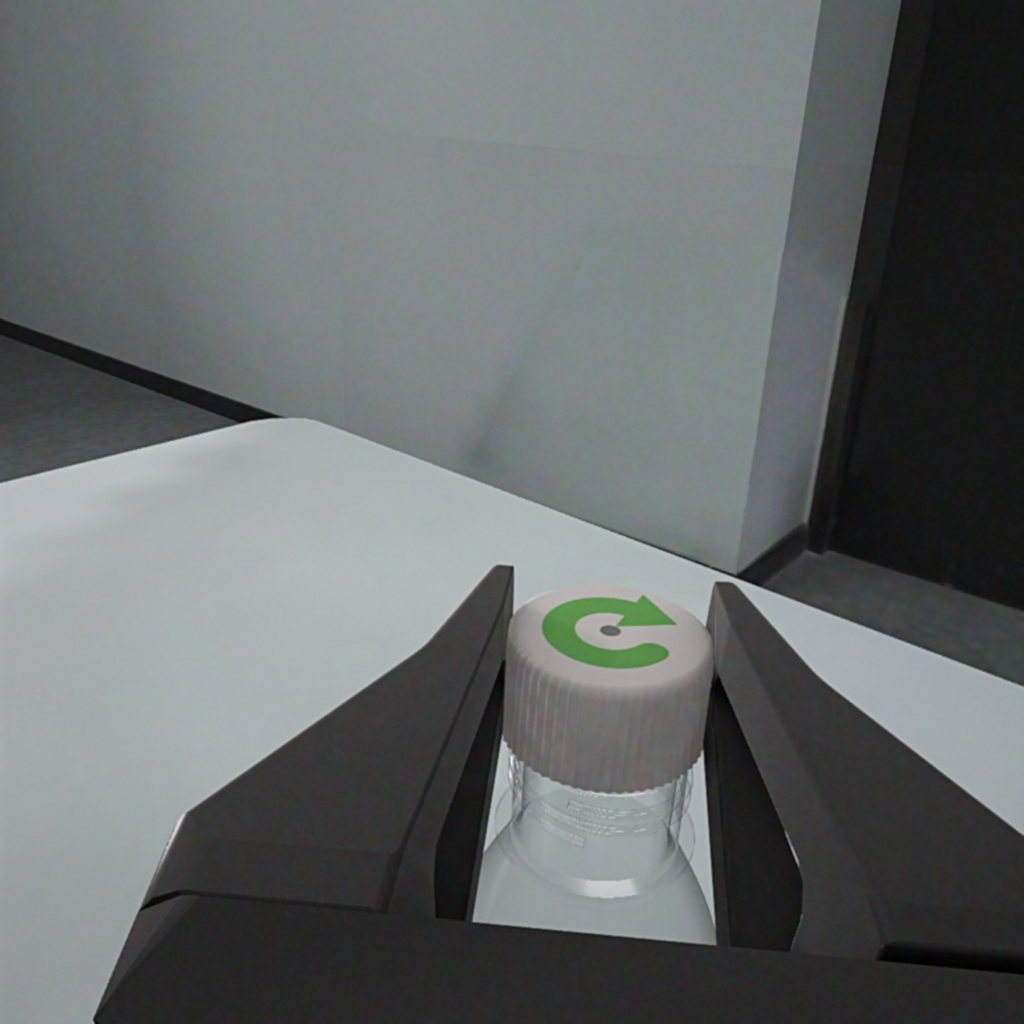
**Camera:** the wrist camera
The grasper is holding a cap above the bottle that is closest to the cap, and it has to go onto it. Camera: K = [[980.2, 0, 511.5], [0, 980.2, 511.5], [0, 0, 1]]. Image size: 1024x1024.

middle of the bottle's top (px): (602, 740)
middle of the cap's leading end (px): (601, 725)
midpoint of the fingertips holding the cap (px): (610, 605)
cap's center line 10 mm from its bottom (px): (606, 670)
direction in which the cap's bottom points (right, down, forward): [-0.05, 0.91, 0.41]
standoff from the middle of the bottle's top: 4 mm
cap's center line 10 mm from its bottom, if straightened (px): (606, 670)
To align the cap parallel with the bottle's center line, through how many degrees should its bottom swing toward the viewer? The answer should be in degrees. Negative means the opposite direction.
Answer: 0
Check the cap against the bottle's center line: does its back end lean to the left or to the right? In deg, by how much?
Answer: 0 degrees
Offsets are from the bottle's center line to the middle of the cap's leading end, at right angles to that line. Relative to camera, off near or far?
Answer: Near
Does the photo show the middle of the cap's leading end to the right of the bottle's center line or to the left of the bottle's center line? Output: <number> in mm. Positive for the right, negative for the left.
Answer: 0
